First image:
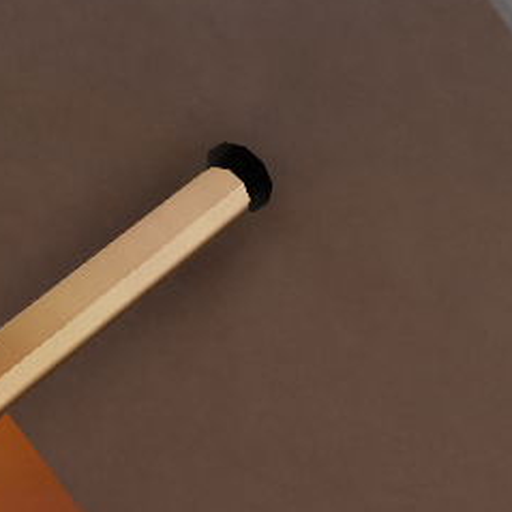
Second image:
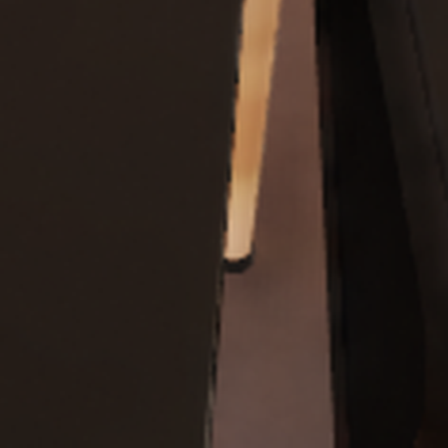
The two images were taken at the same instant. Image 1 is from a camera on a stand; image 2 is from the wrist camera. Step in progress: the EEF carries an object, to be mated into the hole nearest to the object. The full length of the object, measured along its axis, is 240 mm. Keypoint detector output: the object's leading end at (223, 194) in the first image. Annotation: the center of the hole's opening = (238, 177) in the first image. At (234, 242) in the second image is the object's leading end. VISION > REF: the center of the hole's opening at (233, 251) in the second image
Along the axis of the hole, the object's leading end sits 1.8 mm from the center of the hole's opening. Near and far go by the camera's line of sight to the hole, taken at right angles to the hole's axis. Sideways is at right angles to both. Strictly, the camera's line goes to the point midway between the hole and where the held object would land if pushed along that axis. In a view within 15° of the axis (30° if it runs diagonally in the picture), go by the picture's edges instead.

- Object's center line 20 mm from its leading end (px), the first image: (46, 335)
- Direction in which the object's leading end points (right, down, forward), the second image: [0.01, 0.56, 0.83]
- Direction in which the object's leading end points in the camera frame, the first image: [0.40, -0.40, 0.83]
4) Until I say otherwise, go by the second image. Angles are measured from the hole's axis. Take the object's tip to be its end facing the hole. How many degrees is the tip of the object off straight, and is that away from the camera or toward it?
3°, away from the camera
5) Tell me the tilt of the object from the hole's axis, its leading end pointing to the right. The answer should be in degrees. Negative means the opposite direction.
1
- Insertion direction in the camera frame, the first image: [0.41, -0.44, 0.80]
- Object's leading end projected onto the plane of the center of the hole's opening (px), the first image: (238, 181)
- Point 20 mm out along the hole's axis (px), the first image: (61, 331)
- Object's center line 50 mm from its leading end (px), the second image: (251, 48)
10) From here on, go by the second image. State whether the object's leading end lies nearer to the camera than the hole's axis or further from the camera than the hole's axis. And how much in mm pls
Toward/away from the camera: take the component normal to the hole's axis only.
Further, 0.4 mm
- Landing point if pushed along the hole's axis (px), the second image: (234, 248)
